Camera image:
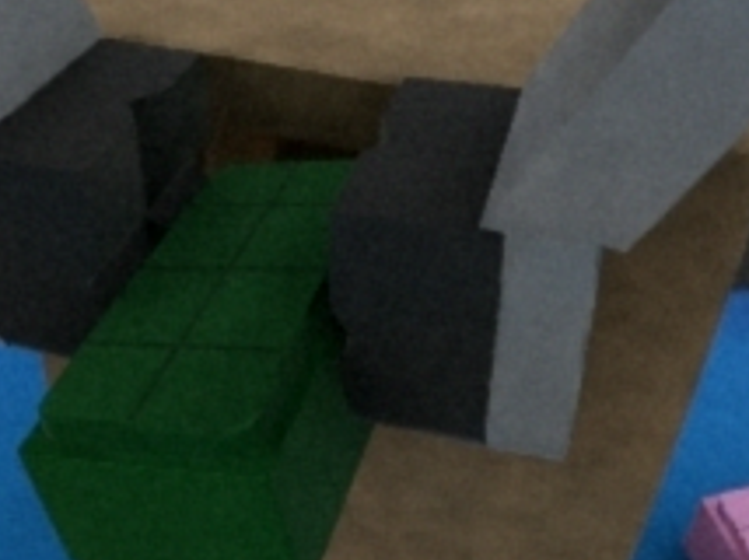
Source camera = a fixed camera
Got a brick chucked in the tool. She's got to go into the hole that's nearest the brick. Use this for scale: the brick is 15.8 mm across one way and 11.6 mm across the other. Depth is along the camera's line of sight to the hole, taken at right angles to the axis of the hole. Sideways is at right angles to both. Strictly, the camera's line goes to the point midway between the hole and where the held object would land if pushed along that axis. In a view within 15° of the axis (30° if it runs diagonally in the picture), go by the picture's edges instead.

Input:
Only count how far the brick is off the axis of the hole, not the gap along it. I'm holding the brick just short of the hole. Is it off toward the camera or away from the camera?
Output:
It's off toward the camera.

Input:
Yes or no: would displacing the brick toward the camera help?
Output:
No

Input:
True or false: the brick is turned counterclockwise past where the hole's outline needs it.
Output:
True

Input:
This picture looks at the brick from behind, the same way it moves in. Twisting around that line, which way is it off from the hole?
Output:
Counterclockwise.

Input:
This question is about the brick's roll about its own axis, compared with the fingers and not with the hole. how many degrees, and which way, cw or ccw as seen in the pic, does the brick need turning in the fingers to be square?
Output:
11° cw

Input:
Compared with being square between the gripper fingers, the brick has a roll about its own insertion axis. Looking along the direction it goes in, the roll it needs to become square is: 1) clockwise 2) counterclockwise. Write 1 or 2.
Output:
1
